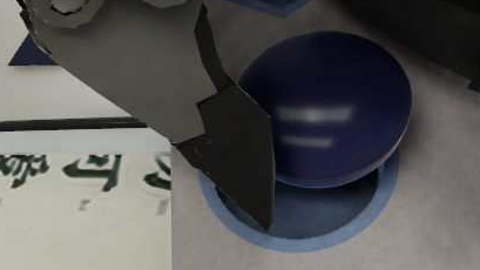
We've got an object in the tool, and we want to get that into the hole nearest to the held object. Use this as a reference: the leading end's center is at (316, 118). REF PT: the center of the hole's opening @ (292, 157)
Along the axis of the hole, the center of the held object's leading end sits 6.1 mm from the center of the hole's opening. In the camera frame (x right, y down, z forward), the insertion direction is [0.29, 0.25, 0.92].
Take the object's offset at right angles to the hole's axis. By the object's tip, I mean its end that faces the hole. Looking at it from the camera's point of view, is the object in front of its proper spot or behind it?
behind

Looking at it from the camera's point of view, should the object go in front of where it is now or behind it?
front

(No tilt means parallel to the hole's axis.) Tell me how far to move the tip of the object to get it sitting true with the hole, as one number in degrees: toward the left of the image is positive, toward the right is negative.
2°

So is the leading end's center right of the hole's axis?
yes

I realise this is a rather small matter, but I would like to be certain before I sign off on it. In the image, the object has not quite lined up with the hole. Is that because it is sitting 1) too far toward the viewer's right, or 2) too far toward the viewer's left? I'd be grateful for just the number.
1

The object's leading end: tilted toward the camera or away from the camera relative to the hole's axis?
toward

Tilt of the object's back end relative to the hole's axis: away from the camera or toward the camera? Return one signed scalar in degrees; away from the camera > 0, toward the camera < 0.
8

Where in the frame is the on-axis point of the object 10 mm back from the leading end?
(317, 89)

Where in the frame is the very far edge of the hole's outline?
(299, 81)

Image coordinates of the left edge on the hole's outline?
(210, 153)

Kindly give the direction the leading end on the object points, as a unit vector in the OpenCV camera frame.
[0.30, 0.38, 0.87]

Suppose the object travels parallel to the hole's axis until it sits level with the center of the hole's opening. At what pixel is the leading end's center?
(314, 130)
